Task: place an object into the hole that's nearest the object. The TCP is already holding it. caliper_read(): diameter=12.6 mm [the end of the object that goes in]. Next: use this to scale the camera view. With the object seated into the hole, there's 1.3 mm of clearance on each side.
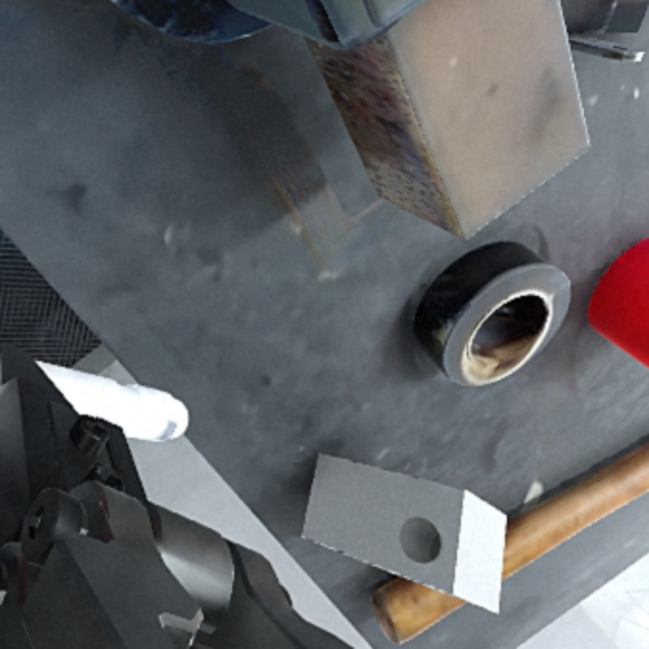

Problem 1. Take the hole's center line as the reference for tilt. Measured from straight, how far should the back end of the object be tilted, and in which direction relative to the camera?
11°, away from the camera
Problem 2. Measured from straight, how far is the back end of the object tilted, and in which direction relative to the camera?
11°, toward the camera
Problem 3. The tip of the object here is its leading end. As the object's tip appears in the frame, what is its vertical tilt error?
Tip tilted up
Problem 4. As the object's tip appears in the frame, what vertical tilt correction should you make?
Tip tilted down
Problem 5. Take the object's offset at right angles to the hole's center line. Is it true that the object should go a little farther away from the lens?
No
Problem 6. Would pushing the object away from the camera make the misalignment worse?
Yes
